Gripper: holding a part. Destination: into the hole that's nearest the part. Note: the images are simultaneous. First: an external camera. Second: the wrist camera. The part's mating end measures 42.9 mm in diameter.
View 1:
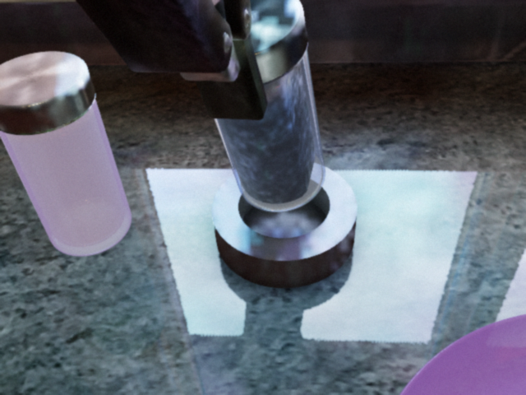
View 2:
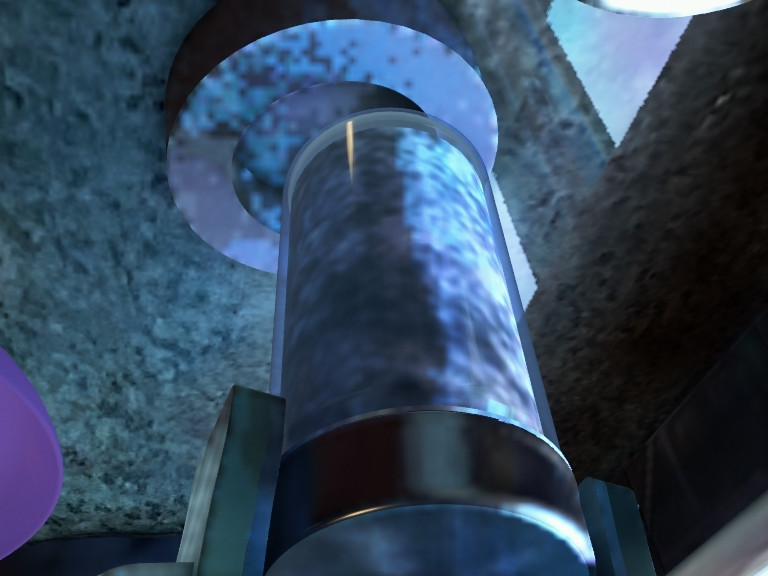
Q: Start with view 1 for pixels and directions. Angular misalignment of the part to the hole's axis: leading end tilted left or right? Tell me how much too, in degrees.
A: 8 degrees right
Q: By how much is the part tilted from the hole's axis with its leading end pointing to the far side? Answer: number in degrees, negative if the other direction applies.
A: 9
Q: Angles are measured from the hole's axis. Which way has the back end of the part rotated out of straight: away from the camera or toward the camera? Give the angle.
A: Toward the camera, 9°
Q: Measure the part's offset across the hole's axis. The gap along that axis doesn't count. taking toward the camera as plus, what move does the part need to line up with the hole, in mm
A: +9.2 mm
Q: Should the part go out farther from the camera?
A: No
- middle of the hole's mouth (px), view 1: [283, 203]
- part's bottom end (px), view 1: [282, 179]
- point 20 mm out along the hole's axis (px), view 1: [282, 172]
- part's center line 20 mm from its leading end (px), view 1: [275, 152]
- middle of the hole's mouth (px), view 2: [337, 169]
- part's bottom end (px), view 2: [386, 193]
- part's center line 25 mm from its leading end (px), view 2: [393, 268]
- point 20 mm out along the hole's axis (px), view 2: [351, 235]
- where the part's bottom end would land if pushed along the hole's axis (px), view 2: [379, 168]
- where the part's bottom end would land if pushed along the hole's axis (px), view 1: [282, 191]
